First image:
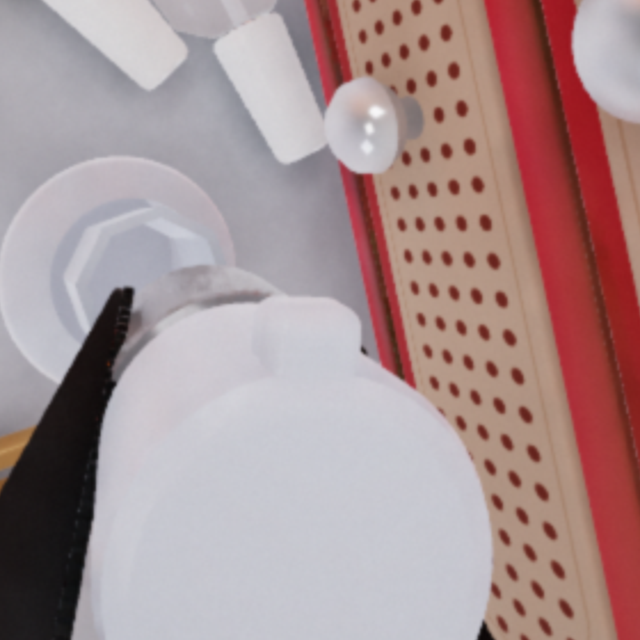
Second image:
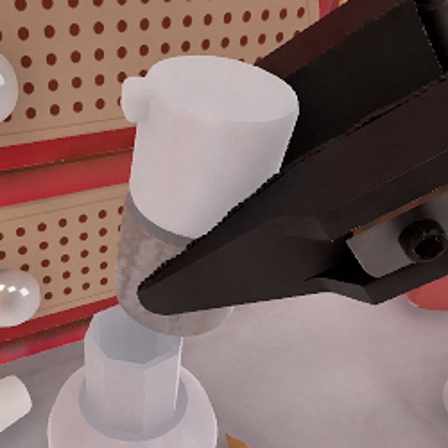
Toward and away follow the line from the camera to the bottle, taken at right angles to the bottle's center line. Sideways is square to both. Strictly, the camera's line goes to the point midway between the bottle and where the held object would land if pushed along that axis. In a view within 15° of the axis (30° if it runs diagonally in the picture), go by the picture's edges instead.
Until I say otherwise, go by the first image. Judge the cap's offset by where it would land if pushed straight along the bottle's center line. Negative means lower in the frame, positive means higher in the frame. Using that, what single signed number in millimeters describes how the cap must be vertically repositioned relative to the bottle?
+5.9 mm
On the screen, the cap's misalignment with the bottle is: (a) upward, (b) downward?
(b) downward
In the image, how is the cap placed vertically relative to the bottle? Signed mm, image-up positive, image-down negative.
-5.9 mm
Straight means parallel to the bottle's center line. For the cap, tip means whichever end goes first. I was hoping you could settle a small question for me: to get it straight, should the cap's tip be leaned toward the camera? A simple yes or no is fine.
Yes
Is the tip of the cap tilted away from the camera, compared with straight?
Yes
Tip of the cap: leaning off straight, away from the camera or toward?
Away
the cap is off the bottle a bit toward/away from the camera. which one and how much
away, 8.7 mm
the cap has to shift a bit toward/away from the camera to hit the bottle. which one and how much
toward, 8.7 mm
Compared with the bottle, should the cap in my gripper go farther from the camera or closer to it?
It should go closer to the camera.
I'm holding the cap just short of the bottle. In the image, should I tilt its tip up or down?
Down
